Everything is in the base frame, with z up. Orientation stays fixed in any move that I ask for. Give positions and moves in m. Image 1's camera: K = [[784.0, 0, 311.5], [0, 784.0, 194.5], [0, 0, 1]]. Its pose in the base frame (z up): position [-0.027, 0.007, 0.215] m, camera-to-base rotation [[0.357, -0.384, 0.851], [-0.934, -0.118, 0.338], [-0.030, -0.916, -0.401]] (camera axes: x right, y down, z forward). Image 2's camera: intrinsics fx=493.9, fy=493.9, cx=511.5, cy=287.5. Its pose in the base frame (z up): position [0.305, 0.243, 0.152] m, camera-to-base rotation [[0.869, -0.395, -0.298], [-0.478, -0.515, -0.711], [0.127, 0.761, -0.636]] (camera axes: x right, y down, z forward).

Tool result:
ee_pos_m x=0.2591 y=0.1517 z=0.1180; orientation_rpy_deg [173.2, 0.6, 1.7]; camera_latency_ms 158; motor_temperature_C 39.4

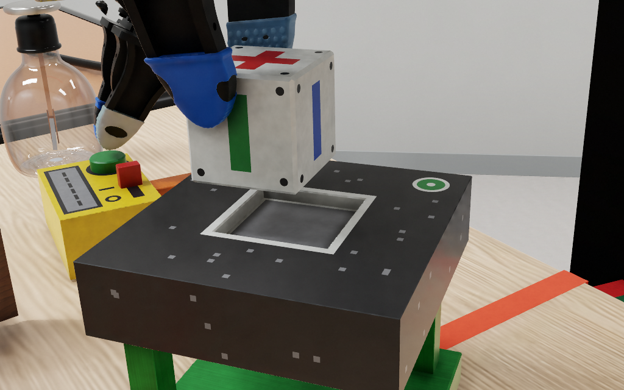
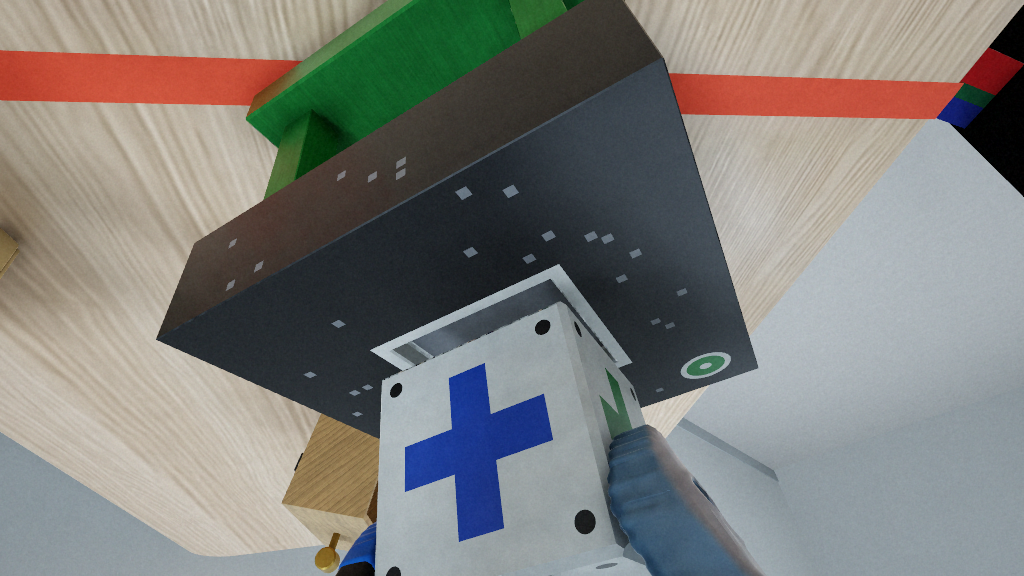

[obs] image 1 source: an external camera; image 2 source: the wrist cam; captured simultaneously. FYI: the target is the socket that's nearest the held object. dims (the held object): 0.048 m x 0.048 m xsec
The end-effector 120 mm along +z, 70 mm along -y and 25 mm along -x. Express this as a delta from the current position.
x=-0.0250 y=-0.0700 z=0.1200
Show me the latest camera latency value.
158 ms
